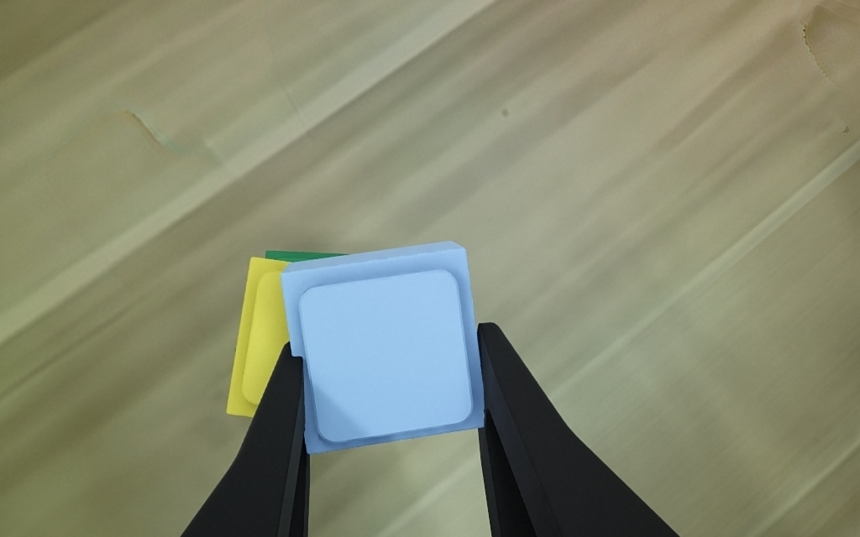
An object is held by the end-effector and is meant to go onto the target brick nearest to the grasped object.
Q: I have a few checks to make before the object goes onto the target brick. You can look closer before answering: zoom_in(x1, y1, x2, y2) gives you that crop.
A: zoom_in(170, 37, 670, 537)
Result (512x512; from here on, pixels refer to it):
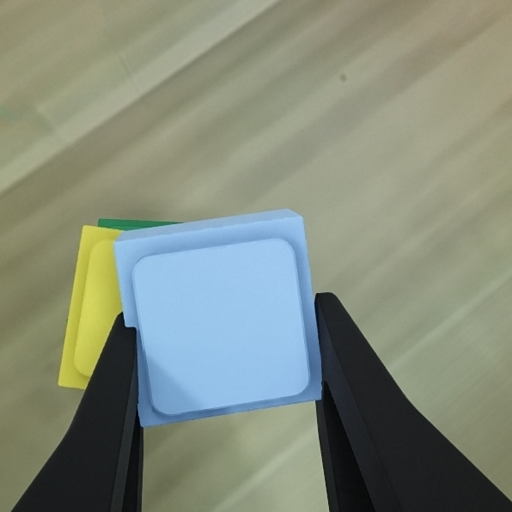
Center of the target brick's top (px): [151, 313]
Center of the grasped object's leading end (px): [217, 302]
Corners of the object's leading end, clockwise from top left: [120, 231], [289, 208], [310, 371], [145, 397]
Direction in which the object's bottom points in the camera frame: [-0.10, -0.10, 0.99]
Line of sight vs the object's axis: 10°

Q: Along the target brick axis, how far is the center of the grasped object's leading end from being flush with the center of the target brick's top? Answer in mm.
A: Unclear from nearly end-on: roughly 0 to 10 mm. A side view would settle it.
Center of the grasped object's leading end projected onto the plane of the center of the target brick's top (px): [214, 304]

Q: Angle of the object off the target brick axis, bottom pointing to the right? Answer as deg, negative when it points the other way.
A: 2

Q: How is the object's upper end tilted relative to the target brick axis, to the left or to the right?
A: Left

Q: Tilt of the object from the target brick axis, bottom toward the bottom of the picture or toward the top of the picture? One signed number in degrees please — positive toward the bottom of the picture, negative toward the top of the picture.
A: -13

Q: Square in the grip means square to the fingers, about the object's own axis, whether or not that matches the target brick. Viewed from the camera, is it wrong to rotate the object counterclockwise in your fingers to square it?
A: Yes

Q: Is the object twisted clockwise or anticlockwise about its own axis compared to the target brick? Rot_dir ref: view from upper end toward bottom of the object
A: Anticlockwise

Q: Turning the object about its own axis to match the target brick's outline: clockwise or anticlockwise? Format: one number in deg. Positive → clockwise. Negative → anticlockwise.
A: 16

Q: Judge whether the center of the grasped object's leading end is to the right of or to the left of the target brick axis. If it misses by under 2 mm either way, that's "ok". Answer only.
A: Right

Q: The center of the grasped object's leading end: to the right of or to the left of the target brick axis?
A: Right

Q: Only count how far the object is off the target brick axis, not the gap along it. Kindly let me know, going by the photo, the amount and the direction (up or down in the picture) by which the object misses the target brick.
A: Up, 1.9 mm
